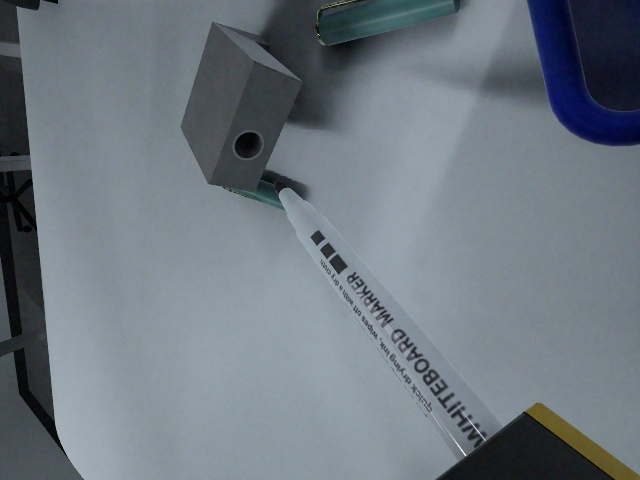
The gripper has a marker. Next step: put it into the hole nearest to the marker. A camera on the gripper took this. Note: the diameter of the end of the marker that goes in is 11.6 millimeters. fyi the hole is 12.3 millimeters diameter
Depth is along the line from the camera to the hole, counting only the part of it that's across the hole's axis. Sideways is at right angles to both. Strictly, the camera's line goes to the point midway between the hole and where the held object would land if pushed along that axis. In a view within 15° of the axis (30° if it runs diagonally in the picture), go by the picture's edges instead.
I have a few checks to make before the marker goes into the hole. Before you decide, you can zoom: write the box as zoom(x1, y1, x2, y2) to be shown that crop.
zoom(200, 110, 380, 290)
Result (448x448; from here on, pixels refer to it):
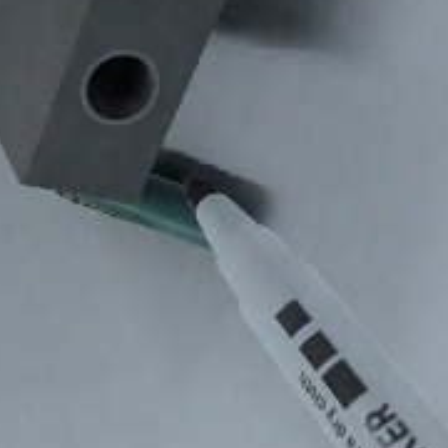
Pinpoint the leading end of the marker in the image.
(189, 178)
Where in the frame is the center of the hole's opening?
(120, 88)
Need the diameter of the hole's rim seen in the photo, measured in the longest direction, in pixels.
71 px
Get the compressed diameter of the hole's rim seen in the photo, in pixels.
62 px
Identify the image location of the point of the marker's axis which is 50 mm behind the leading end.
(354, 390)
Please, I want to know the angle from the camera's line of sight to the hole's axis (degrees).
33 degrees
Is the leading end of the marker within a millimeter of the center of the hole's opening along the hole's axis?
No
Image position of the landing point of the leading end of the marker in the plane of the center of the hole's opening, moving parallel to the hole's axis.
(128, 93)
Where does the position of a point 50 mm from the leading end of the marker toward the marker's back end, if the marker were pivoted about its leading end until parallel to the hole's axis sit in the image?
(343, 394)
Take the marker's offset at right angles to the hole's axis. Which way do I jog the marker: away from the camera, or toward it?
toward
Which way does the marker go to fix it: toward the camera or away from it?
Toward the camera, 2 mm.
